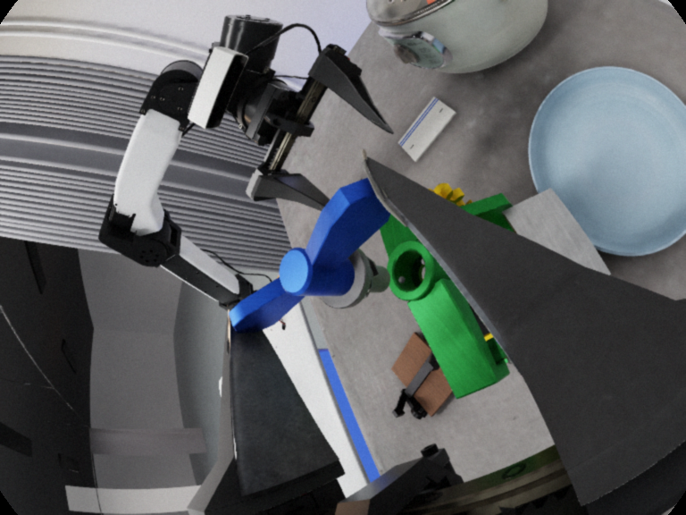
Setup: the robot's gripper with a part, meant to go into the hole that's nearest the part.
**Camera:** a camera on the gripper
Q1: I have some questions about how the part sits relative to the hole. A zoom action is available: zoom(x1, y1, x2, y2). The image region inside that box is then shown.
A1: zoom(270, 170, 450, 350)
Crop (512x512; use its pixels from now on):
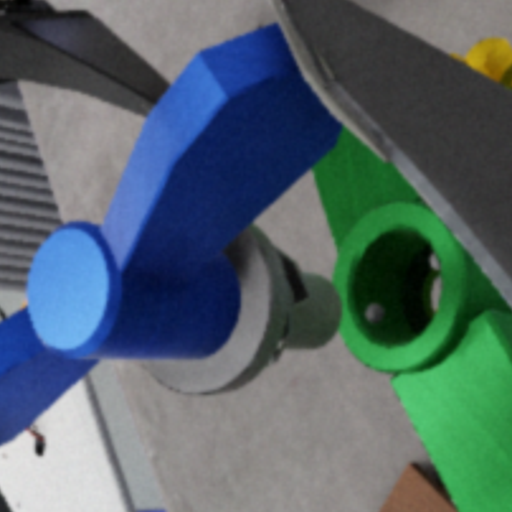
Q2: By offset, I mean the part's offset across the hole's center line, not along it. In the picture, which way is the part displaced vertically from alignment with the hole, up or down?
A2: Down
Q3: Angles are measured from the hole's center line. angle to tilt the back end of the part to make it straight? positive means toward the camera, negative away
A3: -14°
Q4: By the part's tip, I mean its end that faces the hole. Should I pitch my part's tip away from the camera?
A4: No.
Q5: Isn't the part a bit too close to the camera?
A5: No
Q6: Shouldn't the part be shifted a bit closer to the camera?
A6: Yes
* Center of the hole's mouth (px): (392, 285)
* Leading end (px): (313, 312)
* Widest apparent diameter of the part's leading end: 76 px
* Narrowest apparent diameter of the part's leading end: 65 px
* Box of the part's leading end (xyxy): [281, 274, 346, 350]
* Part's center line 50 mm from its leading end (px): (81, 290)
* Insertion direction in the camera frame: [0.78, 0.12, 0.61]
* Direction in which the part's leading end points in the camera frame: [0.61, 0.11, 0.78]
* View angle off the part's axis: 30°
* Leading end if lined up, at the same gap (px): (324, 276)
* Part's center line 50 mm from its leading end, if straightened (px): (22, 282)
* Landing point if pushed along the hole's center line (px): (381, 318)
